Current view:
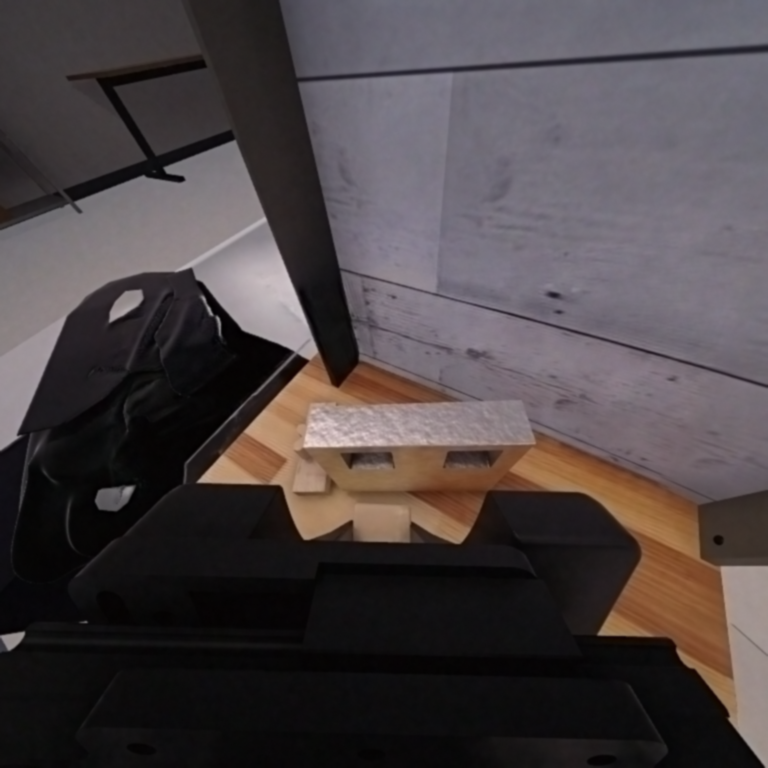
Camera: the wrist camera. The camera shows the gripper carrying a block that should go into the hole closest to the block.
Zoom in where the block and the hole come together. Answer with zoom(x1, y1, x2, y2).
zoom(300, 420, 440, 560)
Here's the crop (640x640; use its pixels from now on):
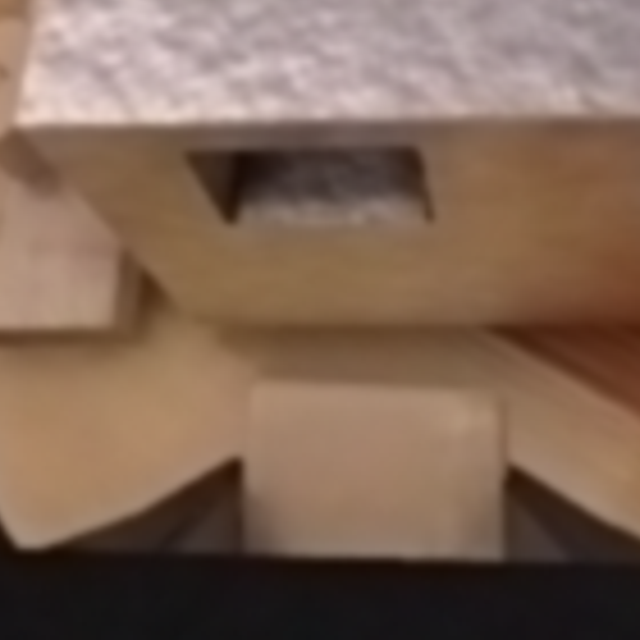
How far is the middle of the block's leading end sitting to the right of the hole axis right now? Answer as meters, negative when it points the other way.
0.0080
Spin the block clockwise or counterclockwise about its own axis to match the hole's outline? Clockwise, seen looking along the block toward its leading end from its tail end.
counterclockwise
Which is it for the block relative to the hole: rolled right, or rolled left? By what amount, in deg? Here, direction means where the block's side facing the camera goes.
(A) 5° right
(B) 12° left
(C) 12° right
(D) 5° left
C
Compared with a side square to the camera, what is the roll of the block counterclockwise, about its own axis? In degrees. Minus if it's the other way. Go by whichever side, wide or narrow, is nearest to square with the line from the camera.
-6
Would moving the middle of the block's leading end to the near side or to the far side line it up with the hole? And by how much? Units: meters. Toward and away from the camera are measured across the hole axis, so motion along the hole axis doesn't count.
far side, 0.0004 m
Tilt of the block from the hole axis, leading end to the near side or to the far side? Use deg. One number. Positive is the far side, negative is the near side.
1
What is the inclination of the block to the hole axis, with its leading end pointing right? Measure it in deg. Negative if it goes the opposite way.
0
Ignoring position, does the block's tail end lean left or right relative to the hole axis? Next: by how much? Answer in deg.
0°
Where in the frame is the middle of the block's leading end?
(368, 407)
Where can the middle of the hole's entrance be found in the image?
(315, 188)
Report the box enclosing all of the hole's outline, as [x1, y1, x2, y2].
[179, 146, 434, 224]
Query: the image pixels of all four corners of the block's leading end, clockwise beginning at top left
(251, 375), (509, 388), (465, 433), (245, 423)
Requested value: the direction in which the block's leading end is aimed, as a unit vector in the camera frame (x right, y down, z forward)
[0.02, -0.81, 0.59]
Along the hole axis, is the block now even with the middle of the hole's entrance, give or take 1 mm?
no
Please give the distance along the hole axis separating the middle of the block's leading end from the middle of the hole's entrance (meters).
0.0279 m
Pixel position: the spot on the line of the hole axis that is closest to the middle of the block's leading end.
(304, 406)
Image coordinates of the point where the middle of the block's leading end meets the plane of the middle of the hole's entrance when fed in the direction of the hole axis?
(372, 189)
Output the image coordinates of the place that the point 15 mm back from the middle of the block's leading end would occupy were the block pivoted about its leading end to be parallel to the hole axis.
(365, 544)
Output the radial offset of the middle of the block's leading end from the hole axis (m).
0.0080 m
